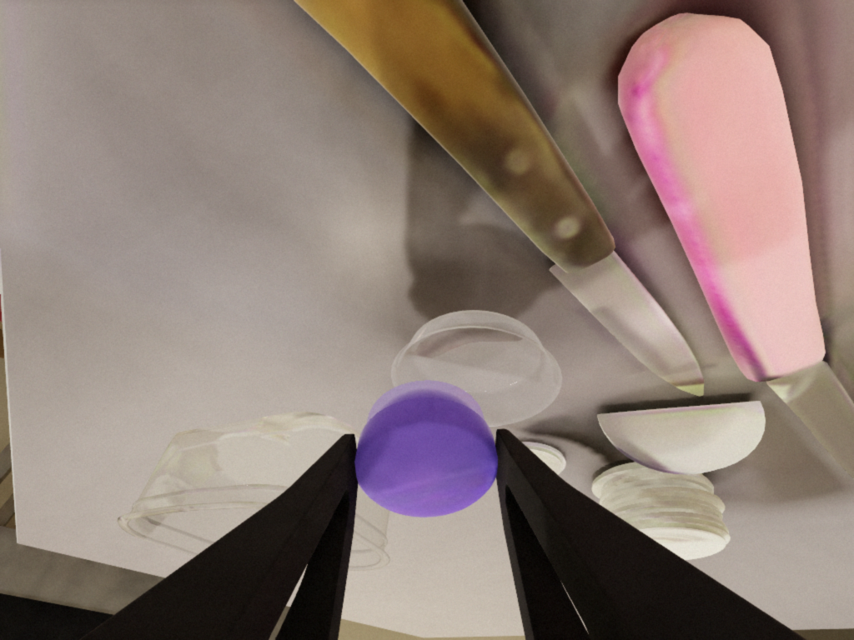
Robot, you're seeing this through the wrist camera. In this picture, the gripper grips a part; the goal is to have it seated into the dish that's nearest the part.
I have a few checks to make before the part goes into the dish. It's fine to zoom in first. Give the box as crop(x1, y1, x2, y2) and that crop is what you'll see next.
crop(200, 140, 590, 530)
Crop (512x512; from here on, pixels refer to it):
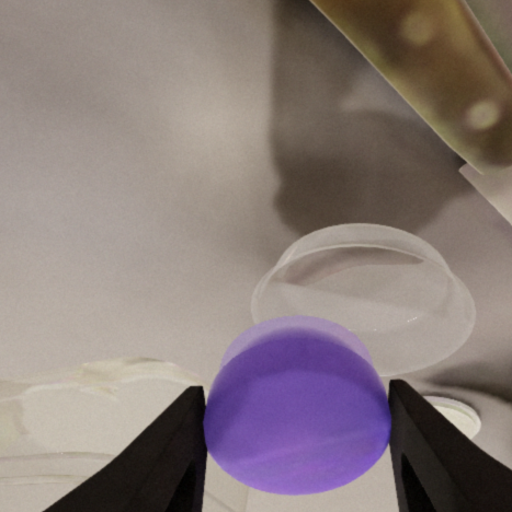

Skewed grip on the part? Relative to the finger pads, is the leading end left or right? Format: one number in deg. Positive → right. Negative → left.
0

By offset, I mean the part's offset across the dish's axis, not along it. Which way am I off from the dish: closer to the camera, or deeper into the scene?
Closer to the camera.

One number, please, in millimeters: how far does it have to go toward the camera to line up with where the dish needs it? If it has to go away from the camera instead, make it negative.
-2.2 mm

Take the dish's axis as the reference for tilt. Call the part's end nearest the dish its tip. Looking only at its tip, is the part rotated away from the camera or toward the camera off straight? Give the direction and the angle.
Away from the camera, 17°

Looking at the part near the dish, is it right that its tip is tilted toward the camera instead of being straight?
No

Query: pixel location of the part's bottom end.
[296, 376]

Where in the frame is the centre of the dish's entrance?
[360, 319]

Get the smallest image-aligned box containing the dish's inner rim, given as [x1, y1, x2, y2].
[257, 248, 468, 372]

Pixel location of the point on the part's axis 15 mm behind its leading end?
[297, 425]

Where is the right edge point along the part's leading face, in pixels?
[373, 377]

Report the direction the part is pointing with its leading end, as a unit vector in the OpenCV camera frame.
[-0.02, -0.47, 0.88]

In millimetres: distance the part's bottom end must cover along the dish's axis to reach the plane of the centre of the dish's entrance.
20.3 mm

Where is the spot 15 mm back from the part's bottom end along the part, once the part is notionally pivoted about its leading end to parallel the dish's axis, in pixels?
[289, 436]

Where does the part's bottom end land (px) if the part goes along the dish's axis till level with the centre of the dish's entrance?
[304, 309]
